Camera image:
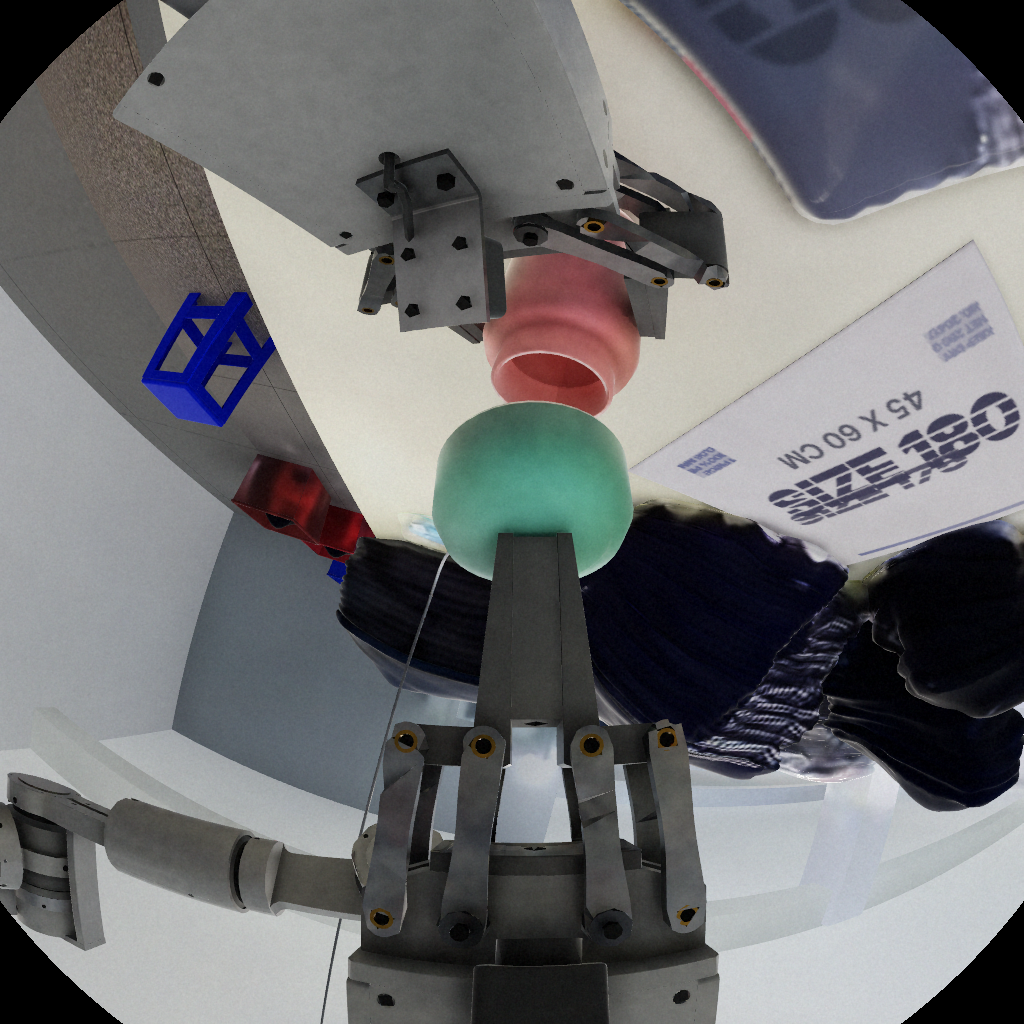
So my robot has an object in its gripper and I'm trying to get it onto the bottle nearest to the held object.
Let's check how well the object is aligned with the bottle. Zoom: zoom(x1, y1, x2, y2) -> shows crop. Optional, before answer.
zoom(370, 250, 710, 590)
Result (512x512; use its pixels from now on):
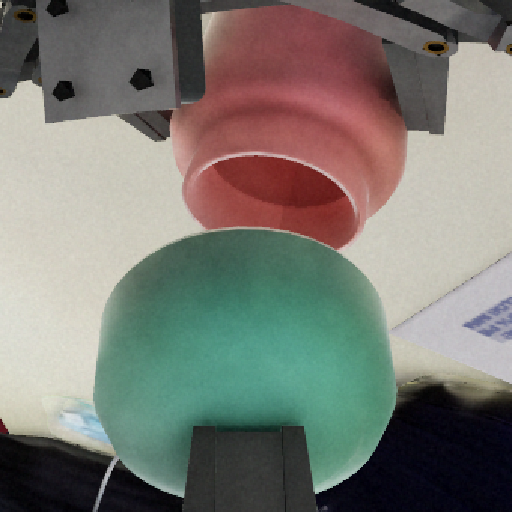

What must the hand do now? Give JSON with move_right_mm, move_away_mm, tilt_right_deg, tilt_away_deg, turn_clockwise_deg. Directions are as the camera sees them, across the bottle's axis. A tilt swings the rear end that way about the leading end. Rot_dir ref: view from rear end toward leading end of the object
{"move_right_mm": 0.1, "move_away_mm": 8.9, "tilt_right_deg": -10, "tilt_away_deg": 19, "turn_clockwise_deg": 0}

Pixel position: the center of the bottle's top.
(272, 211)

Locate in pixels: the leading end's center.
(243, 332)

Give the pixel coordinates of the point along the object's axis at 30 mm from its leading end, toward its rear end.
(245, 425)

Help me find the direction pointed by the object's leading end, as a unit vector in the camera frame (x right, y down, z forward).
[0.02, -0.78, 0.63]

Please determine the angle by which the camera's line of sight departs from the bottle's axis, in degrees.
53°

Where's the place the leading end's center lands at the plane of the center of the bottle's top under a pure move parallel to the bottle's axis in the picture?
(275, 193)

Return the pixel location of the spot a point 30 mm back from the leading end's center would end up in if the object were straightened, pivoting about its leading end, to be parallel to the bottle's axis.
(218, 439)
